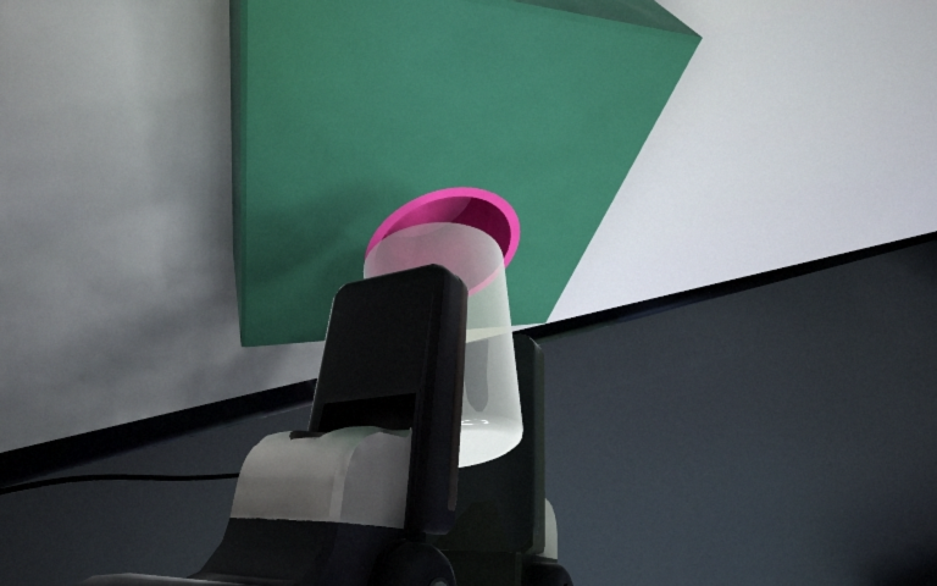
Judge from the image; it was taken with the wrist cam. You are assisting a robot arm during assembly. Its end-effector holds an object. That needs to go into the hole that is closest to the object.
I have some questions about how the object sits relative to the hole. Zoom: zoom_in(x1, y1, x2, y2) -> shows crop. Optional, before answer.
zoom_in(300, 50, 630, 380)
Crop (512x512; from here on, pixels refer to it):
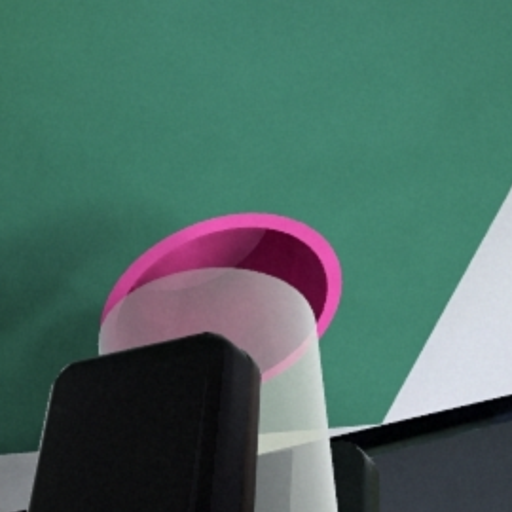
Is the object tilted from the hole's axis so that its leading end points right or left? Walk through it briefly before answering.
Leading end at (208, 337)
10 mm back along its center line: (216, 406)
If it were straight, that would be at (232, 397)
The difference has a component of 18.0 px left
At about 8.55 px/mm, that's 18.0 / 8.55 = 2.1 mm
Its rear end leans asin(2.1 / 10) = 12° that way, so its leading end points right
Answer: right
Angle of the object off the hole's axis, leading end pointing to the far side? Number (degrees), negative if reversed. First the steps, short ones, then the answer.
If it were straight, the object would be seen about 48° from end-on
It's seen about 54° from end-on
Its rear end leans 54 - 48 = 6° to the far side, so its leading end points to the near side
Answer: -6
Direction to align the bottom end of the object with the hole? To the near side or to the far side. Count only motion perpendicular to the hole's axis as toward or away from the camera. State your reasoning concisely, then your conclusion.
Leading end at (208, 337), hole at (224, 315)
Gap along the axis ≈ 5.3 mm
Pushed straight in, it lands at (196, 309)
Its miss has a component of 17.1 px to the near side
Scale that way ≈ 5.34 px/mm
Offset = 17.1 / 5.34 = 3.2 mm
Answer: far side
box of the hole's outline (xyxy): [116, 227, 326, 391]
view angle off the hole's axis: 47°
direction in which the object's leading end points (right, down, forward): [-0.13, -0.83, 0.54]
